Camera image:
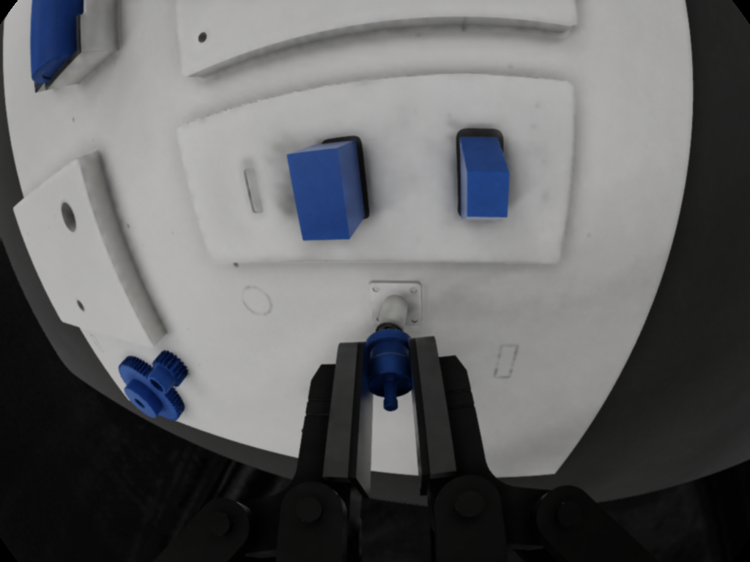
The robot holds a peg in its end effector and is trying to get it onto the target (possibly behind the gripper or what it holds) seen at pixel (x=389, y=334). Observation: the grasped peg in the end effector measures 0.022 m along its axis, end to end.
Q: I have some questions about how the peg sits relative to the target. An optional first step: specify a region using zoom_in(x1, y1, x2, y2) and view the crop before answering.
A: zoom_in(330, 300, 450, 420)
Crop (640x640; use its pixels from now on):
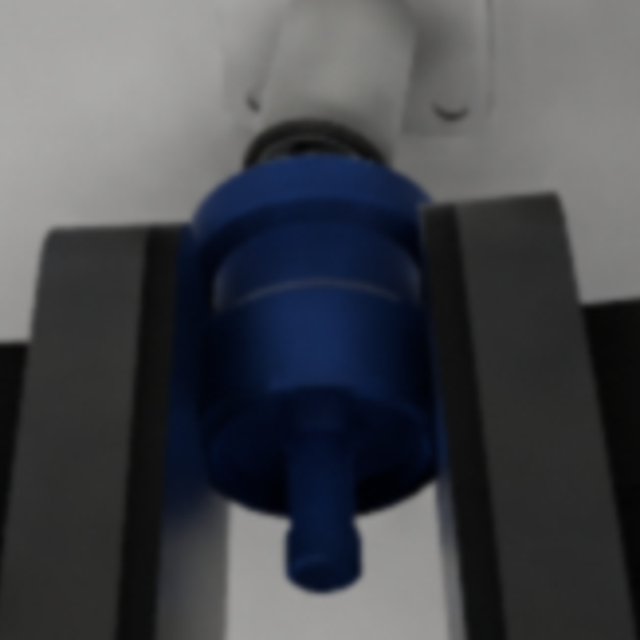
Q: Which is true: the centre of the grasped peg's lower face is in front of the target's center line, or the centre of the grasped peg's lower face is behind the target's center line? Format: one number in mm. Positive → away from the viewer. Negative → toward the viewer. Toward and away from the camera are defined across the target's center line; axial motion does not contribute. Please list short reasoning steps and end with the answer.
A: Leading end at (315, 236), target at (314, 183)
Gap along the axis ≈ 2.6 mm
Pushed straight on, it lands at (322, 205)
Its miss has a component of 20.1 px away from the viewer
Scale that way ≈ 13.0 px/mm
Offset = 20.1 / 13.0 = 1.5 mm
Answer: 1.5
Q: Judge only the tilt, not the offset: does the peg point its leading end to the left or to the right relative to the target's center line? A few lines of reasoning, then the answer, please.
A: Leading end at (315, 236)
20 mm back along its center line: (322, 541)
If it were straight, that would be at (250, 514)
The difference has a component of 77.3 px to the right
At about 21.06 px/mm, that's 77.3 / 21.06 = 3.7 mm
Its tail end leans asin(3.7 / 20) = 11° that way, so its leading end points to the left
Answer: Left
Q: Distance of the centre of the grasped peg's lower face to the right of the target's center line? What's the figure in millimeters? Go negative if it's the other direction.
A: 0.7
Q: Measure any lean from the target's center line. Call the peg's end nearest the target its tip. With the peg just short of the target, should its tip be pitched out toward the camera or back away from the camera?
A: Back away from the camera
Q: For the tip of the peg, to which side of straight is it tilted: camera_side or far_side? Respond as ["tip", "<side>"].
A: ["tip", "camera_side"]
